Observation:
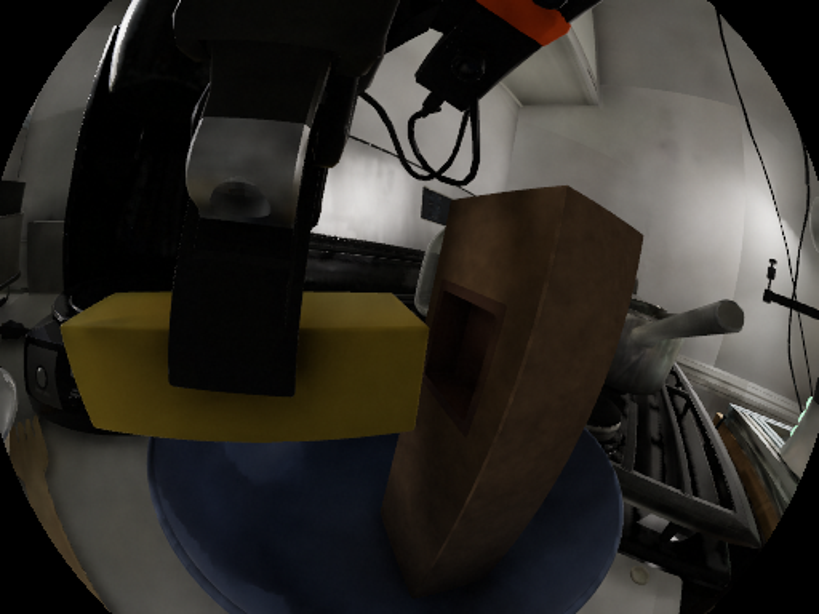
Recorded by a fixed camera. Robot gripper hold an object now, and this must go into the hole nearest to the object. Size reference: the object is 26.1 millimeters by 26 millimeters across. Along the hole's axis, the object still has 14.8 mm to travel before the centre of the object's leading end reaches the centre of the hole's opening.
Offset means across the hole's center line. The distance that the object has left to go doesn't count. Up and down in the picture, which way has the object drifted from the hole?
Down
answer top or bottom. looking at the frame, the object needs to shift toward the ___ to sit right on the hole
top
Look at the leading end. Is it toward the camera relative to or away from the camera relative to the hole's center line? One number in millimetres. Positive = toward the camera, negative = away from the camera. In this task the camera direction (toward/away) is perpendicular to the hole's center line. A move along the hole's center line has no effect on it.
1
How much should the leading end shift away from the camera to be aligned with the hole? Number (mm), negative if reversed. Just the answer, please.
1
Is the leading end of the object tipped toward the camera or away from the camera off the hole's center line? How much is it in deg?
1 degree toward
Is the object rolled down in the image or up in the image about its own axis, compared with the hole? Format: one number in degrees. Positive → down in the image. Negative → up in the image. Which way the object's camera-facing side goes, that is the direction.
3
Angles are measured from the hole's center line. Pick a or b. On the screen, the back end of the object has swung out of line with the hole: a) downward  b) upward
a
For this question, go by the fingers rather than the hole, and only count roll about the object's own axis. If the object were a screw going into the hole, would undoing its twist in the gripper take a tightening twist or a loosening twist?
It would take a loosening twist of 18 degrees.
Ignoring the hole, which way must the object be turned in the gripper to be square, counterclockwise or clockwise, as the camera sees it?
It must be turned counterclockwise in the gripper.
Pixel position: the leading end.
(403, 357)
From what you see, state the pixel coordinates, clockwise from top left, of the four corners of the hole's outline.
(444, 289), (496, 315), (464, 422), (424, 373)
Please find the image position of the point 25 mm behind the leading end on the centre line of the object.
(299, 361)
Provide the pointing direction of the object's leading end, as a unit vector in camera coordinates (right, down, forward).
[0.94, 0.00, 0.35]
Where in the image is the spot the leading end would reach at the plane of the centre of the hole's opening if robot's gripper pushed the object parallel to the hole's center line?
(455, 360)
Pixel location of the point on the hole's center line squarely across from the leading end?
(402, 346)
